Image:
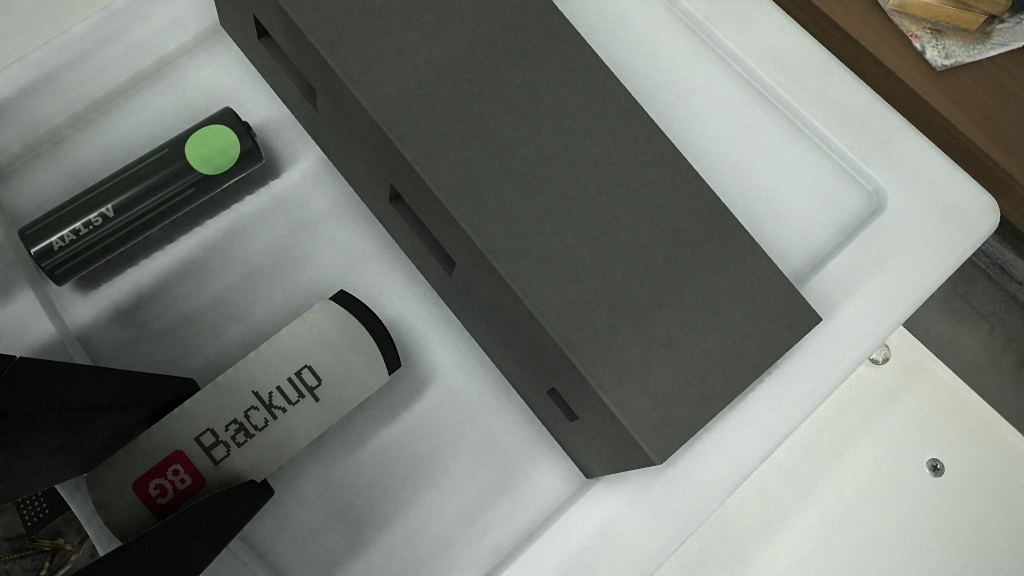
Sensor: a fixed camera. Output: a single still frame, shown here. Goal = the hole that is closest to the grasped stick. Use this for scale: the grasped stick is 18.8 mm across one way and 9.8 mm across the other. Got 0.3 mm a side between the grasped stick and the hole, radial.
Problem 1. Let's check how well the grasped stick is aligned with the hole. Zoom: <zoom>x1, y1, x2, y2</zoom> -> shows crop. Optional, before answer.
<zoom>20, 0, 550, 530</zoom>
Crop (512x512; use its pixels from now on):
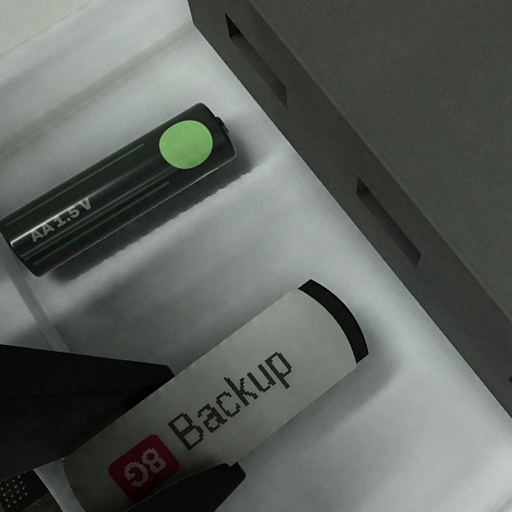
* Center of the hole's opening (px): (387, 223)
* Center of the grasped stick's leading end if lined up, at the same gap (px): (319, 273)

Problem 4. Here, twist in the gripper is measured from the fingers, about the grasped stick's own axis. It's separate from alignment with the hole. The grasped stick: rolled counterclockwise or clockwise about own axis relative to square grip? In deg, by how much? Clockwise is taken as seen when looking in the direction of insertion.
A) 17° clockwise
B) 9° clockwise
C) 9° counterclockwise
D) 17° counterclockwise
A

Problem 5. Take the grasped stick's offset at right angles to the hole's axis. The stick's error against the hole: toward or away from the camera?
Away

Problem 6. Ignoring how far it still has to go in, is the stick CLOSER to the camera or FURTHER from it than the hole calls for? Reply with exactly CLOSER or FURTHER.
FURTHER

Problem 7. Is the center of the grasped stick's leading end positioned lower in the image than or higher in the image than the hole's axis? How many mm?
Lower, 8.9 mm

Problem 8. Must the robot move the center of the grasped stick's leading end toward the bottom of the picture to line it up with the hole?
No
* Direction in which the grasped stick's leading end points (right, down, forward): [0.75, -0.60, 0.29]
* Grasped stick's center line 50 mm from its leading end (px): (124, 481)
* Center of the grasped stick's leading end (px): (346, 311)

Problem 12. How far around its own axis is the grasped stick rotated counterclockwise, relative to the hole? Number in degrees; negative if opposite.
-10

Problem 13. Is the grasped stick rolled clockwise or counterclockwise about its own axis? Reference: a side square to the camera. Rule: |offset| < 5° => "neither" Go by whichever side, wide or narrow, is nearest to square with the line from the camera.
neither
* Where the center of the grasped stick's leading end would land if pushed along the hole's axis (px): (412, 261)
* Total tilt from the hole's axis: 1°
